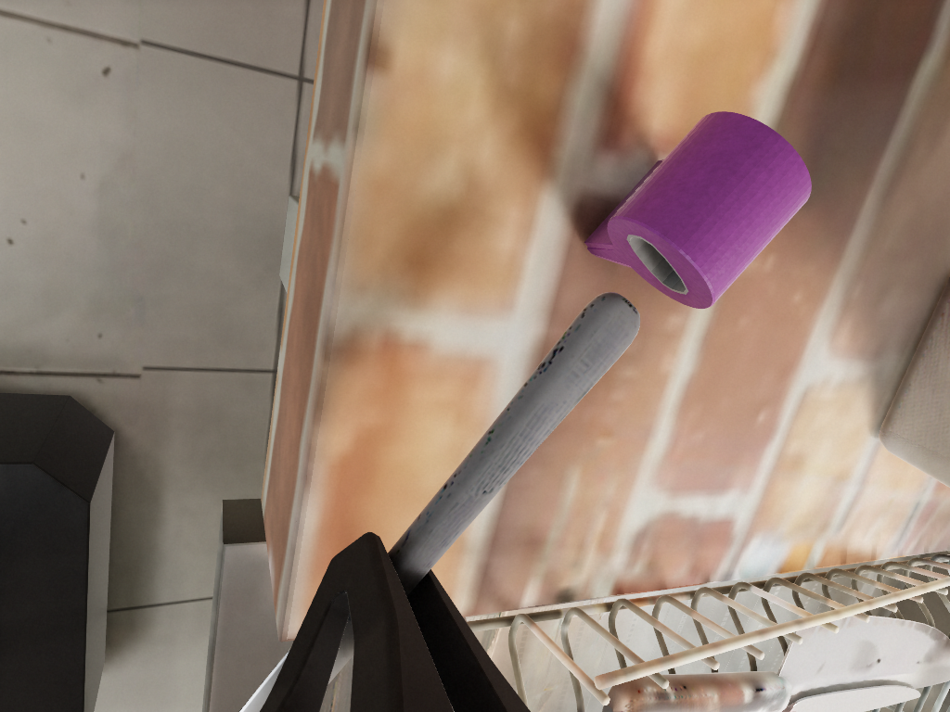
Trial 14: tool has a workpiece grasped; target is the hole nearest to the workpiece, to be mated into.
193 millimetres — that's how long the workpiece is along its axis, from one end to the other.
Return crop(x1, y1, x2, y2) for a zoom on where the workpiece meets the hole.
crop(470, 150, 770, 450)
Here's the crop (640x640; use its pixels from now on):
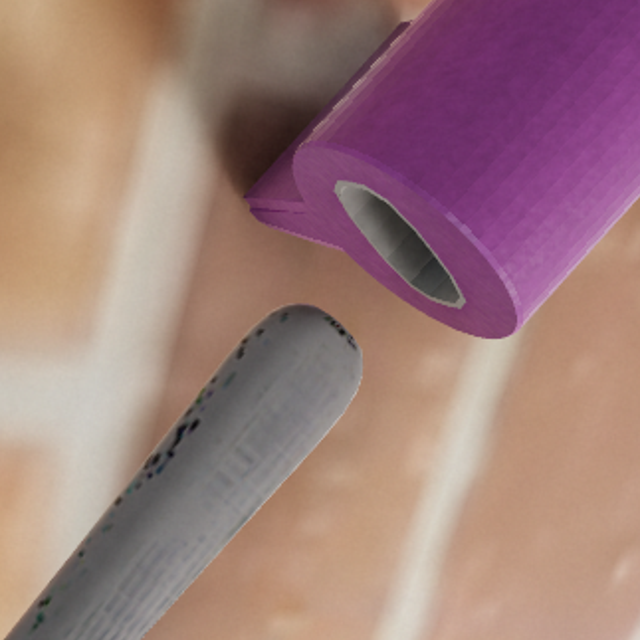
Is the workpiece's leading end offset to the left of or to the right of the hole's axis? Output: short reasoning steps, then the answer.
Leading end at [336, 325], hole at [399, 245]
Gap along the axis ≈ 11.4 mm
Pushed straight in, it lands at [404, 250]
Its miss has a component of 6.8 px right
Scale that way ≈ 8.97 px/mm
Offset = 6.8 / 8.97 = 0.8 mm
Answer: right
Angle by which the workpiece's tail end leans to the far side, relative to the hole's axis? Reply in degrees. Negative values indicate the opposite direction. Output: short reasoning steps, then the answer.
If it were straight, the workpiece would be seen about 76° from end-on
It's seen about 78° from end-on
Its tail end leans 78 - 76 = 2° to the far side, so its leading end points to the near side
Answer: +2
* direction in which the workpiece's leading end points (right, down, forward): [0.64, -0.77, -0.03]
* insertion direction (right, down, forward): [0.67, -0.74, 0.00]
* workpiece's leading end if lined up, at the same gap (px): [331, 320]
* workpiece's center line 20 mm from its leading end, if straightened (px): [217, 457]
